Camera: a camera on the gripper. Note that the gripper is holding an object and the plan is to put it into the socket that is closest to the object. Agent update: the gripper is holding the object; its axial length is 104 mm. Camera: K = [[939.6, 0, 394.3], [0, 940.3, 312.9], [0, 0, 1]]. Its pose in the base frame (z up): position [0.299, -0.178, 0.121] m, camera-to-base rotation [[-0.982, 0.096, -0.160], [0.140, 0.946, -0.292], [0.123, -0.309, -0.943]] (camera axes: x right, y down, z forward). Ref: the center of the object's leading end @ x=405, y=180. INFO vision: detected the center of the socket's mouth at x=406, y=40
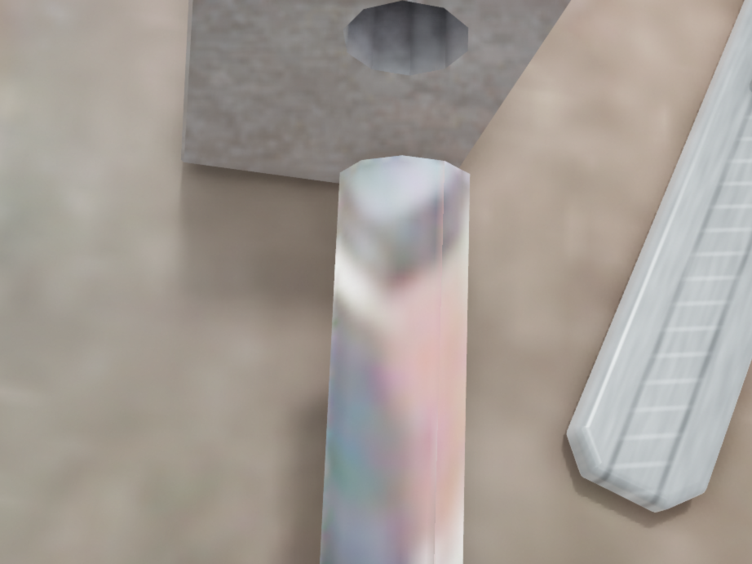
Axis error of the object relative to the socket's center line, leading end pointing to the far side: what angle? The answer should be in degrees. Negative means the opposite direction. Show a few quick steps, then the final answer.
If it were straight, the object would be seen about 64° from end-on
It's seen about 69° from end-on
Its back end leans 69 - 64 = 5° to the far side, so its leading end points to the near side
Answer: -5
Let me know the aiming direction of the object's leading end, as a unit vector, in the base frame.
[-0.16, -0.98, 0.09]
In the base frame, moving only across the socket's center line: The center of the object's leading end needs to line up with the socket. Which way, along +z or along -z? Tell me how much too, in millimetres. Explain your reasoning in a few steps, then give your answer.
Move right ≈ -0.5 mm, along [-0.98, 0.17, 0.12]
Move to the far side ≈ 3.3 mm, along [-0.11, 0.02, -0.99]
z: -0.5 × 0.12 + 3.3 × -0.99 = -3.3 mm
Answer: -z, 3.3 mm
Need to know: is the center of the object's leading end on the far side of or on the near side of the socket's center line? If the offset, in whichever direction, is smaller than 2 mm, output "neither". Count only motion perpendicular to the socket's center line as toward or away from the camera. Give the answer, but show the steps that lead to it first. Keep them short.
Leading end at x=405, y=180, socket at x=406, y=40
Gap along the axis ≈ 19.9 mm
Pushed straight in, it lands at x=410, y=23
Its miss has a component of 17.3 px to the near side
Scale that way ≈ 5.16 px/mm
Offset = 17.3 / 5.16 = 3.4 mm
Answer: near side
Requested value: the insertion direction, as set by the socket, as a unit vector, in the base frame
[-0.18, -0.98, 0.00]
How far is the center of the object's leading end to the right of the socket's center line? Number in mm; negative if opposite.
0.5
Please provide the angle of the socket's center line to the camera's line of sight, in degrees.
55°
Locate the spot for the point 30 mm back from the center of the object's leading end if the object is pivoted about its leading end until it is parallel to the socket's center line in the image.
x=396, y=457
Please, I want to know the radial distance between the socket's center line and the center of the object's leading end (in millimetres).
3.4 mm
